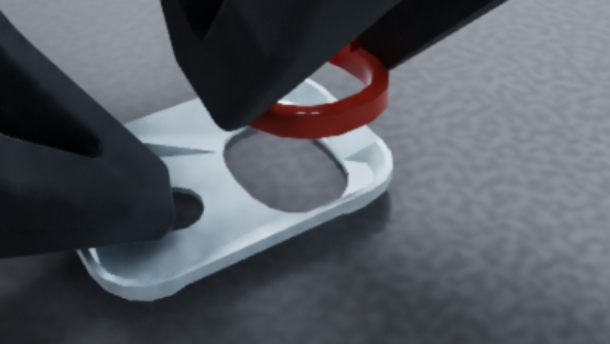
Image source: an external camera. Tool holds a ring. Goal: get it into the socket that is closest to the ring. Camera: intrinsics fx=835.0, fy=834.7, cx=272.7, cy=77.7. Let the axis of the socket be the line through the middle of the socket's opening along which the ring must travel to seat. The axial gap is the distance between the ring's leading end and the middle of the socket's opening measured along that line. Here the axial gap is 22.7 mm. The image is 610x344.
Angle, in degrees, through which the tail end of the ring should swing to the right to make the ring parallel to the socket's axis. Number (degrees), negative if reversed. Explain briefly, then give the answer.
Leading end at x=295, y=90
10 mm back along its center line: x=291, y=24
If it were straight, that would be at x=296, y=29
The difference has a component of 4.6 px to the left
At about 7.48 px/mm, that's 4.6 / 7.48 = 0.6 mm
Its tail end leans asin(0.6 / 10) = 3° that way, so its leading end points to the right
Answer: 3

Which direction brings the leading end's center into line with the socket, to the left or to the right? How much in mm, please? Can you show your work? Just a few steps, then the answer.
Leading end at x=295, y=90, socket at x=220, y=166
Gap along the axis ≈ 22.7 mm
Pushed straight in, it lands at x=292, y=207
Its miss has a component of 71.6 px to the right
Scale that way ≈ 6.24 px/mm
Offset = 71.6 / 6.24 = 11.5 mm
Answer: 11.5 mm left

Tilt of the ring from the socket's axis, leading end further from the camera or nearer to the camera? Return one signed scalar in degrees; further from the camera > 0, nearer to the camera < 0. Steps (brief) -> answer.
Leading end at x=295, y=90
10 mm back along its center line: x=291, y=24
If it were straight, that would be at x=296, y=29
The difference has a component of 5.9 px further from the camera
At about 4.0 px/mm, that's 5.9 / 4.0 = 1.5 mm
Its tail end leans asin(1.5 / 10) = 9° that way, so its leading end points nearer to the camera
Answer: -9

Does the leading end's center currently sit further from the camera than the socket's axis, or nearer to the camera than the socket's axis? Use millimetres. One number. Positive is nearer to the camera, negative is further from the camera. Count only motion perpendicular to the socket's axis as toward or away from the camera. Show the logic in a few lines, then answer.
Leading end at x=295, y=90, socket at x=220, y=166
Gap along the axis ≈ 22.7 mm
Pushed straight in, it lands at x=292, y=207
Its miss has a component of 42.6 px nearer to the camera
Scale that way ≈ 4.28 px/mm
Offset = 42.6 / 4.28 = 10.0 mm
Answer: 10.0
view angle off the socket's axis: 48°
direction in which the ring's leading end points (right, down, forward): [0.06, 0.89, 0.46]
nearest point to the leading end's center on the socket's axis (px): x=215, y=51
